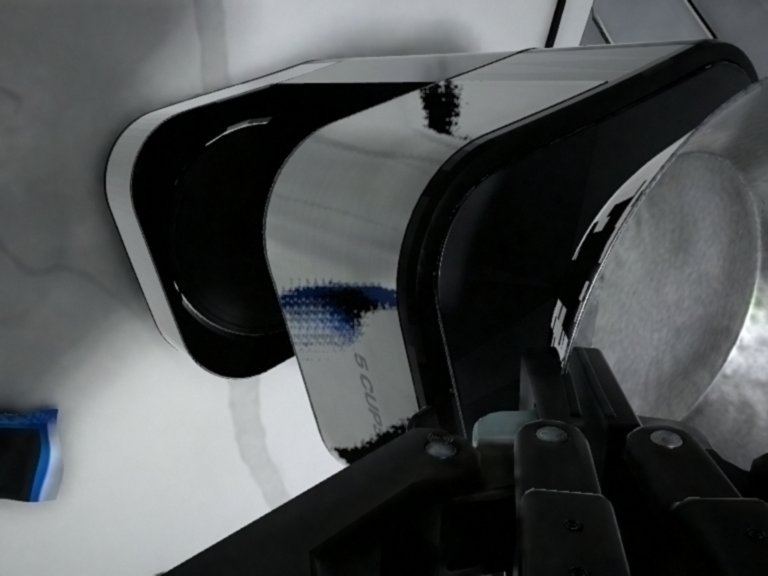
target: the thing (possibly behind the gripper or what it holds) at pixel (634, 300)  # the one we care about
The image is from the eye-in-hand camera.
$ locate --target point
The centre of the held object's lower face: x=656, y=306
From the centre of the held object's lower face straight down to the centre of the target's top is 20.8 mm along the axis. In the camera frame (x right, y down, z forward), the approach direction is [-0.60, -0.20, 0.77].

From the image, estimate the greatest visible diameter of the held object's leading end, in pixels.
324
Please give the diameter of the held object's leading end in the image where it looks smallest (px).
179
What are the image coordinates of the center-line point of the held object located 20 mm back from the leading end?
x=722, y=331
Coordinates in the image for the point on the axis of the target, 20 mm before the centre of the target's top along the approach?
x=692, y=314
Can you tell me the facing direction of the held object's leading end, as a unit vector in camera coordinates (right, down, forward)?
[-0.57, -0.30, 0.76]
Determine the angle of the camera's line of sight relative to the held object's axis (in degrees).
59
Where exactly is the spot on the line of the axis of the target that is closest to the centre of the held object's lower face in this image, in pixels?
x=694, y=315
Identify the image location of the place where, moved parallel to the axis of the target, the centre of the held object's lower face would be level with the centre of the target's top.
x=595, y=291
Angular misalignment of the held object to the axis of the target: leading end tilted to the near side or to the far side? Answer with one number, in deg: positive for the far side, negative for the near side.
0
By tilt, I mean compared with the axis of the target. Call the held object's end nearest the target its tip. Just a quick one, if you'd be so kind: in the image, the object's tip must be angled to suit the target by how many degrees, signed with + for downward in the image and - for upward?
+6°
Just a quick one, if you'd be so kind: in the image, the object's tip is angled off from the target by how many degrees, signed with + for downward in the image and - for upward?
-6°
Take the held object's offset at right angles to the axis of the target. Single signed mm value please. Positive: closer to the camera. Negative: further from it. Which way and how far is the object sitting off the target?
21.1
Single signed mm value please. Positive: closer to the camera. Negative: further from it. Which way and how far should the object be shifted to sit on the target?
-21.1
